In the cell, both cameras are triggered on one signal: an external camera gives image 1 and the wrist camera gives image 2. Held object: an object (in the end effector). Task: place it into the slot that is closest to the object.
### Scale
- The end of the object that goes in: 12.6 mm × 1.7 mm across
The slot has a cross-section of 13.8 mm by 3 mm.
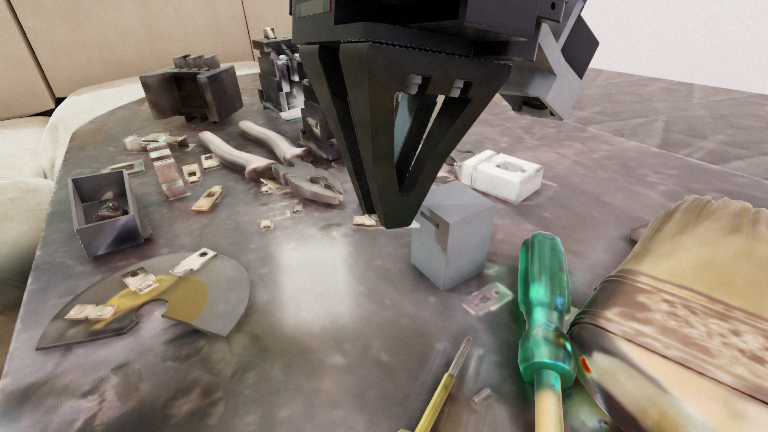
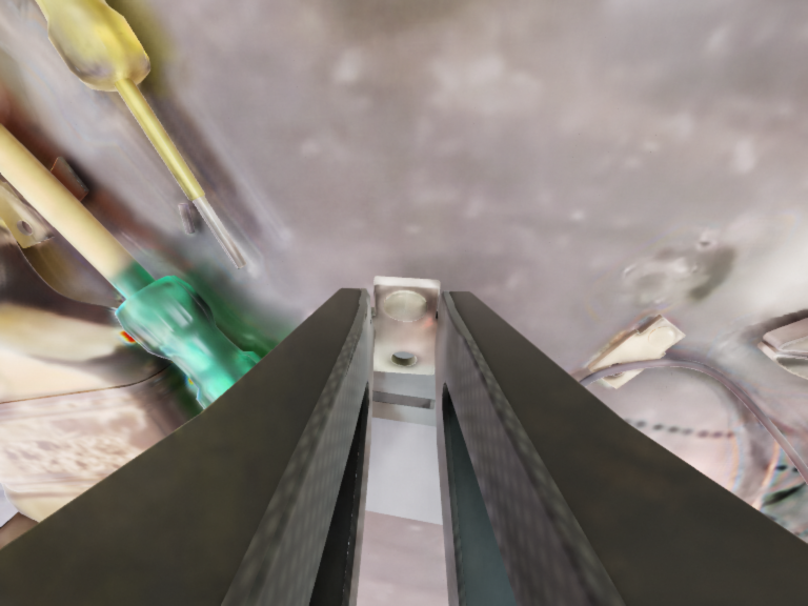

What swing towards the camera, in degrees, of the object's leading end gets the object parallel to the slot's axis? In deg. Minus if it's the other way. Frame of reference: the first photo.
13

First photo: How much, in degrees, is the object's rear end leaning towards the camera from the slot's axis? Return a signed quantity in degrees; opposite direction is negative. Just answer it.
13

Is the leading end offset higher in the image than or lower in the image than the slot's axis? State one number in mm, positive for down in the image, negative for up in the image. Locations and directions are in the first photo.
-2.0

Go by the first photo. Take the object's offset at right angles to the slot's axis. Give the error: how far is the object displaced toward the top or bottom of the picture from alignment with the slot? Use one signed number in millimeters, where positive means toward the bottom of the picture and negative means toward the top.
-2.0 mm

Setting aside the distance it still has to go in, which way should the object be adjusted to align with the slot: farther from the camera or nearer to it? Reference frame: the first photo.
Farther

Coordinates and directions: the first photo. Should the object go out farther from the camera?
Yes

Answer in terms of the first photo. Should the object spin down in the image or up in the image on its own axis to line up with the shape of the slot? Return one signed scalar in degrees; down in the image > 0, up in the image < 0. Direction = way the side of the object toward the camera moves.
7

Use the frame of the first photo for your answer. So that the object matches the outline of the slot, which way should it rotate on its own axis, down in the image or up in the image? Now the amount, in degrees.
down, 7°

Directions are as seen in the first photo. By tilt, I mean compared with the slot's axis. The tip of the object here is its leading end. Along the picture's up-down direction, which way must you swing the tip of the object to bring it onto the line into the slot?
Upward

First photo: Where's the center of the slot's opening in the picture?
(429, 219)

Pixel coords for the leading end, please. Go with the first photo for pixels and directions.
(413, 221)

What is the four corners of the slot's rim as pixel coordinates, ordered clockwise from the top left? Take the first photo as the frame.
(420, 210), (437, 223), (437, 228), (420, 215)

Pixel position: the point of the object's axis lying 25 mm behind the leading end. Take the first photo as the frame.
(371, 219)

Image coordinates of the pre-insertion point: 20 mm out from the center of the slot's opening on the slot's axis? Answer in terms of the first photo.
(396, 232)

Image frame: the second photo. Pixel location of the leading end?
(403, 369)

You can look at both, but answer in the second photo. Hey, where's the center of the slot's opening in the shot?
(399, 399)

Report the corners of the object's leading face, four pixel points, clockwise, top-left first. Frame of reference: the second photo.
(373, 364), (433, 368), (433, 375), (372, 371)

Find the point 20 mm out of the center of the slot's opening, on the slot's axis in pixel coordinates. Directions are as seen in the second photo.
(402, 320)

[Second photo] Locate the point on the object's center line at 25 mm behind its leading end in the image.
(406, 284)

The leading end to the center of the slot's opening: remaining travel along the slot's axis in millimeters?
9.6 mm

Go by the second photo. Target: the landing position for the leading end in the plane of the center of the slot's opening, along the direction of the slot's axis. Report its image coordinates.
(402, 405)

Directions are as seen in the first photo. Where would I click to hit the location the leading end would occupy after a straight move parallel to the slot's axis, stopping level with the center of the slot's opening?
(428, 215)
